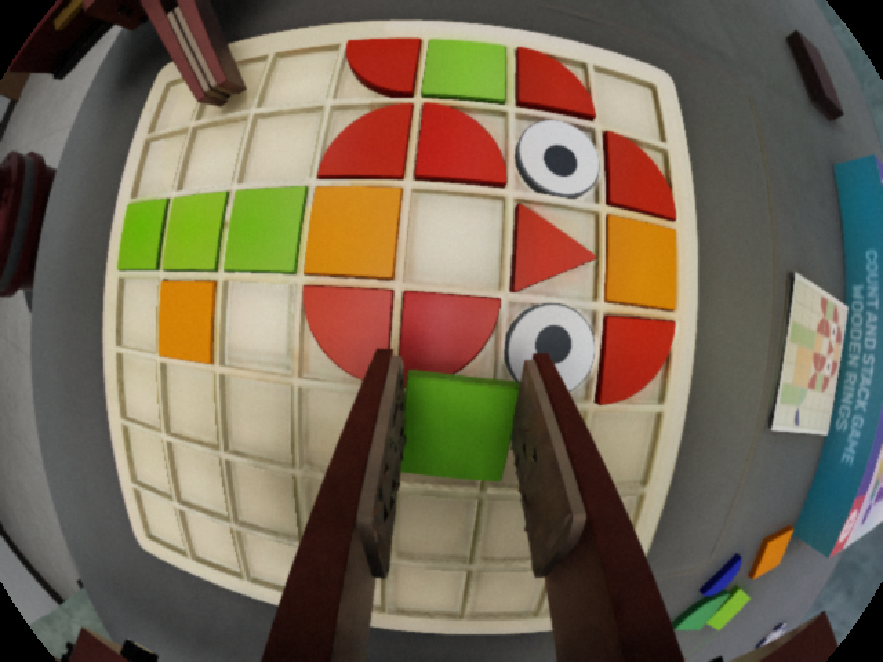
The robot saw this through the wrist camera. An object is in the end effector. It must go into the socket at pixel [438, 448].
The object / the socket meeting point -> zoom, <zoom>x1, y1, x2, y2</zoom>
<zoom>260, 260, 570, 570</zoom>
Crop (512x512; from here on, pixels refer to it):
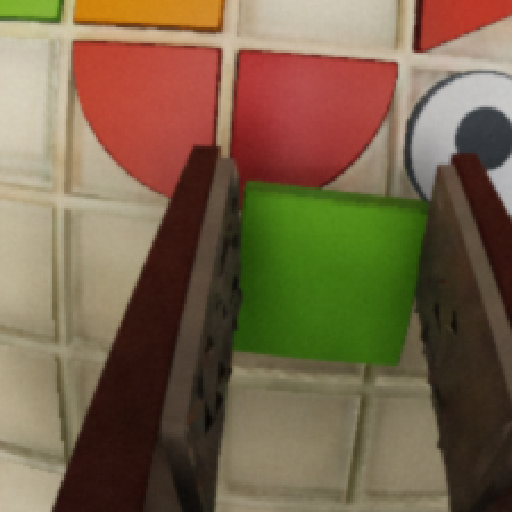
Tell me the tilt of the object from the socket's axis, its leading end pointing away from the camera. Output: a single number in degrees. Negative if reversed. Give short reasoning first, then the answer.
If it were straight, the object would be seen about 18° from end-on
It's seen about 27° from end-on
Its rear end leans 27 - 18 = 9° away from the camera, so its leading end points towards the camera
Answer: -9
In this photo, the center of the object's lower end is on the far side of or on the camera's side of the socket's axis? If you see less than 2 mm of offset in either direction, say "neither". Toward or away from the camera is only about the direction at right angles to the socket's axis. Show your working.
Leading end at [325, 273], socket at [295, 311]
Gap along the axis ≈ 10.4 mm
Pushed straight in, it lands at [323, 254]
Its miss has a component of 56.8 px towards the camera
Scale that way ≈ 5.62 px/mm
Offset = 56.8 / 5.62 = 10.1 mm
Answer: Camera's side
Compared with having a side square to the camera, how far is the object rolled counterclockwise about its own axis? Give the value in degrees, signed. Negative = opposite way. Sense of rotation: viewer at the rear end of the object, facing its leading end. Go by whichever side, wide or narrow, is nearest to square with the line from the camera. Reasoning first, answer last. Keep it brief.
Across its leading end, its midline runs from [238, 263] to [411, 281]
Square to the camera, that would run from [238, 279] to [412, 264]
So it's rolled about 12° clockwise
Answer: -12
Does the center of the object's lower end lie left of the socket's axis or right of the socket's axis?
Right
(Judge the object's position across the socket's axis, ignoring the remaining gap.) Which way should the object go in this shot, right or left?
It should go left.
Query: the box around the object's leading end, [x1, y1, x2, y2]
[231, 179, 428, 351]
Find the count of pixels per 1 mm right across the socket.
5.9
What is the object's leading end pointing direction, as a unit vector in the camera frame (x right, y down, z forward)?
[0.00, -0.20, 0.98]
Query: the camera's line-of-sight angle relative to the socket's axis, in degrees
21
